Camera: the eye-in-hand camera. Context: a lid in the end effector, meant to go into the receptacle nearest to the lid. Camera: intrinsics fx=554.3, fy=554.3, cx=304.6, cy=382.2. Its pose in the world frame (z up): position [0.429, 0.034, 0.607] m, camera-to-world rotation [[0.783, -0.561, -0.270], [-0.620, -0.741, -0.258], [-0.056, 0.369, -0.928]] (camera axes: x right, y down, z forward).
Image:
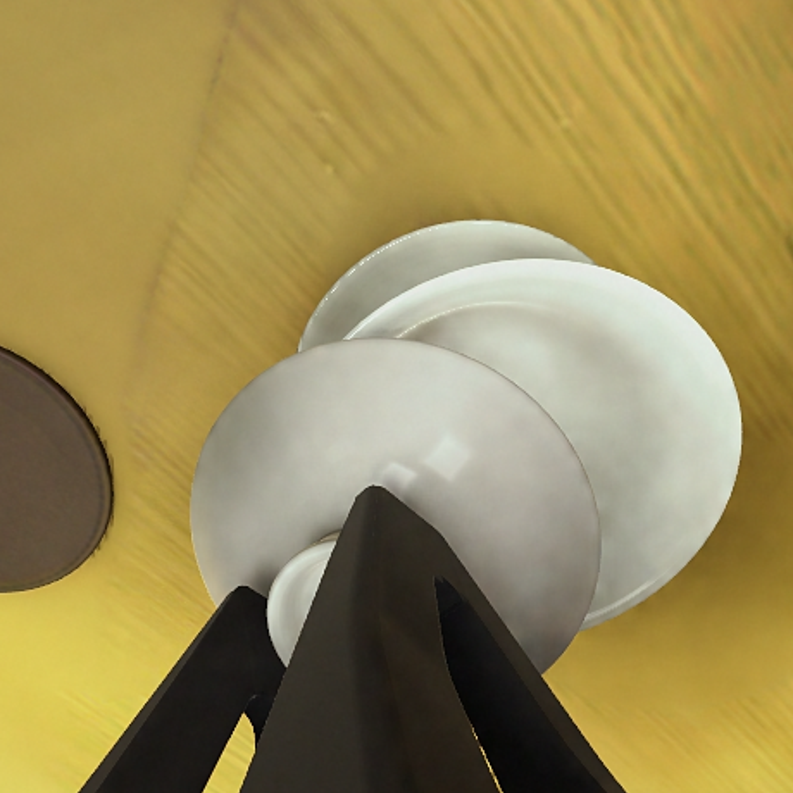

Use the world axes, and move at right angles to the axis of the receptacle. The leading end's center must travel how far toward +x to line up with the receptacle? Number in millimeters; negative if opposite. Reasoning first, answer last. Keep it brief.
Move to the right ≈ 25.7 mm, along [0.94, -0.33, 0.00]
Move further from the camera ≈ 3.3 mm, along [-0.33, -0.94, 0.00]
x: 25.7 × 0.94 + 3.3 × -0.33 = 23.1 mm
=> +23.1
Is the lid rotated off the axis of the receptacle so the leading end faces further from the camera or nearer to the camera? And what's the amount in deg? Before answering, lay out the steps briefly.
Leading end at [378, 535]
10 mm back along its center line: [371, 562]
If it were straight, that would be at [382, 572]
The difference has a component of 11.1 px nearer to the camera
At about 4.88 px/mm, that's 11.1 / 4.88 = 2.3 mm
Its rear end leans asin(2.3 / 10) = 13° that way, so its leading end points further from the camera
=> further, 13°
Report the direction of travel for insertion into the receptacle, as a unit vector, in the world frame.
[0.00, 0.00, -1.00]
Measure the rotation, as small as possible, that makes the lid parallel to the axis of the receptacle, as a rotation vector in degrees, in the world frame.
[15, 2, 0]
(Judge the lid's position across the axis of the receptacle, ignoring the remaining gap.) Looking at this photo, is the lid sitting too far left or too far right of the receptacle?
It's sitting too far left.
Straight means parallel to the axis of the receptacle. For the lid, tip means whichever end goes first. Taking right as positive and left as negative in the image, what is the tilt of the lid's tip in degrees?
7°
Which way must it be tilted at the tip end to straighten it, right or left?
left
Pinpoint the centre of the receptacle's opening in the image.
[503, 482]
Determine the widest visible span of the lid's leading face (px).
413 px
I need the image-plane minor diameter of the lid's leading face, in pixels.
367 px
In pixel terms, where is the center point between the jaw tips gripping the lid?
[330, 561]
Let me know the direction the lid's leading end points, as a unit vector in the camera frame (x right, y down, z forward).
[0.24, -0.19, 0.95]
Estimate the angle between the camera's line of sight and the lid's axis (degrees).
27°
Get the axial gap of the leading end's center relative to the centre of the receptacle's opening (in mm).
11.4 mm
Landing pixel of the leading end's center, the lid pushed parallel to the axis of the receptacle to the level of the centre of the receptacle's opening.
[374, 501]
